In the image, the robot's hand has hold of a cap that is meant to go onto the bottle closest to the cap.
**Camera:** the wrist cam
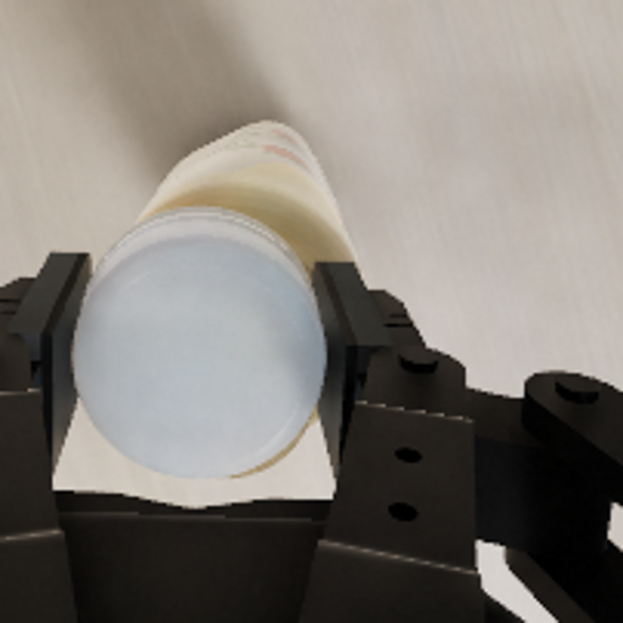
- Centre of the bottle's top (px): (220, 390)
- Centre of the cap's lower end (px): (199, 319)
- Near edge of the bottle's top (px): (241, 301)
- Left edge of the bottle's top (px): (128, 368)
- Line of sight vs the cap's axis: 19.6°
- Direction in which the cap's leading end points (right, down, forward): [0.00, -0.15, 0.99]
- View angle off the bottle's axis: 23.3°
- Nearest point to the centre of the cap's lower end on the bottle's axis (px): (216, 409)
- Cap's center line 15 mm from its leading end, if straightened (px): (190, 350)
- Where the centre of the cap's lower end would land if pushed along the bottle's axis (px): (204, 305)
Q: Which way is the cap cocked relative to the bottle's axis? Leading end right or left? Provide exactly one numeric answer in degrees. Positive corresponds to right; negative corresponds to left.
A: -5.2
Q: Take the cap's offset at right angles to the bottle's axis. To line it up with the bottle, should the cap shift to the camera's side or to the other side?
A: the other side
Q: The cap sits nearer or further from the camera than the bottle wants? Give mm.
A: Nearer, 15.4 mm.
